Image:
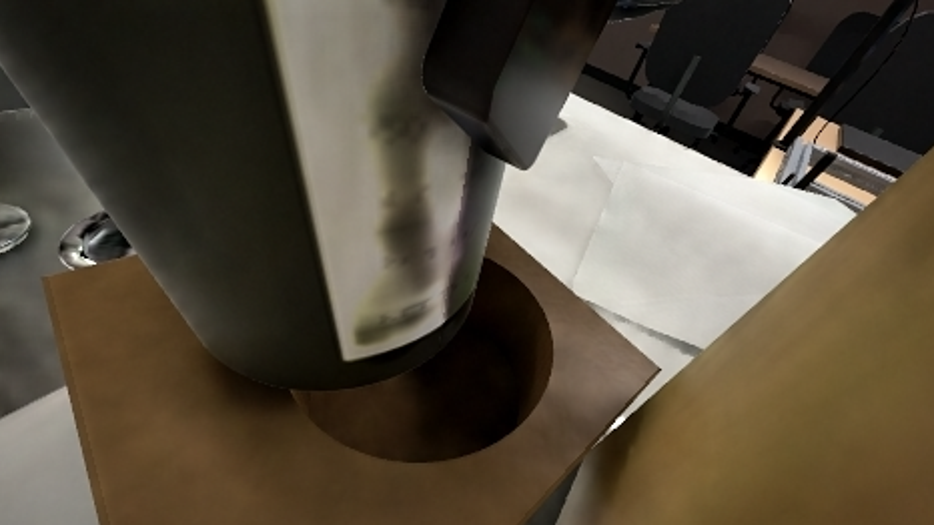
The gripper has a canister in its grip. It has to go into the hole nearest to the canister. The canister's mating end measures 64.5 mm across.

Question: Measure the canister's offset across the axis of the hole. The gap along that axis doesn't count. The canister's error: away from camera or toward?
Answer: Away from the camera.

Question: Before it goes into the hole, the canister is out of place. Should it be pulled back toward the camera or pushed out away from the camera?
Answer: Pulled back

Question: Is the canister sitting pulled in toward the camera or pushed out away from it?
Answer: Pushed out away from the camera, 14 mm.

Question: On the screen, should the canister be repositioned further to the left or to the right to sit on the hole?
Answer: It should be repositioned further to the right.

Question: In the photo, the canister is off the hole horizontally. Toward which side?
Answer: The left side

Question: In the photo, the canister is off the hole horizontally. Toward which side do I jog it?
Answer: The right side
